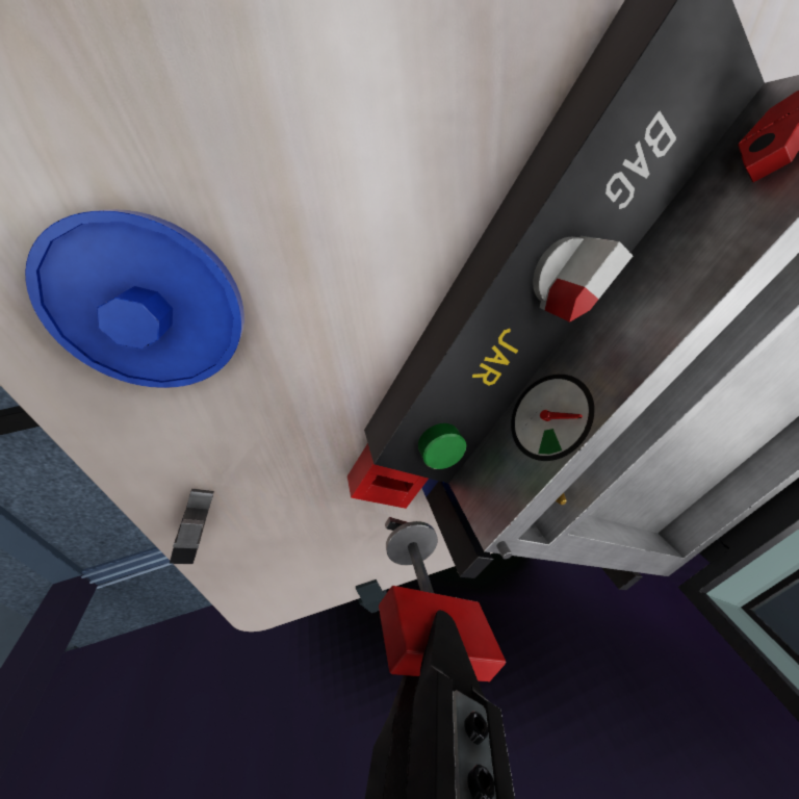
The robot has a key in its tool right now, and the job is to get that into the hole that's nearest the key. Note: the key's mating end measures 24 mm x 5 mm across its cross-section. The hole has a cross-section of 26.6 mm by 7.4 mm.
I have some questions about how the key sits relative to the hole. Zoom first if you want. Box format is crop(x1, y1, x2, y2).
crop(280, 430, 500, 650)
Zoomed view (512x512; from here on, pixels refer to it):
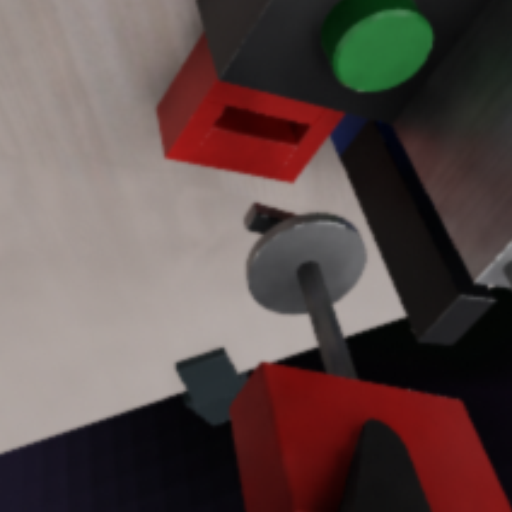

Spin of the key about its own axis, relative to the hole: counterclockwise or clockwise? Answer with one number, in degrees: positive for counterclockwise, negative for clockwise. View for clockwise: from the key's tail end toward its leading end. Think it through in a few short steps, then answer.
Across its leading end, its midline runs from (247, 205) to (333, 230)
Matched to the hole, that would run from (247, 206) to (334, 229)
So it's rolled about 1° clockwise
Final answer: -1

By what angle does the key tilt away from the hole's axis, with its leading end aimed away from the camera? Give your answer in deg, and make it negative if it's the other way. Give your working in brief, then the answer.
If it were straight, the key would be seen about 56° from end-on
It's seen about 46° from end-on
Its tail end leans 56 - 46 = 10° closer to the camera, so its leading end points farther from the camera
Final answer: 10

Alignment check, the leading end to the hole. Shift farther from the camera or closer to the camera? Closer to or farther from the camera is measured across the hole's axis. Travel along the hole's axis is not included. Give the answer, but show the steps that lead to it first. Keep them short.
Leading end at (291, 218), hole at (263, 126)
Gap along the axis ≈ 33.6 mm
Pushed straight in, it lands at (257, 112)
Its miss has a component of 15.6 px closer to the camera
Scale that way ≈ 2.55 px/mm
Offset = 15.6 / 2.55 = 6.1 mm
Final answer: farther
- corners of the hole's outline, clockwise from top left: (227, 106), (311, 126), (297, 145), (213, 127)
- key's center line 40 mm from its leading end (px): (343, 380)
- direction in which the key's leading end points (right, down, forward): [-0.22, -0.38, 0.90]
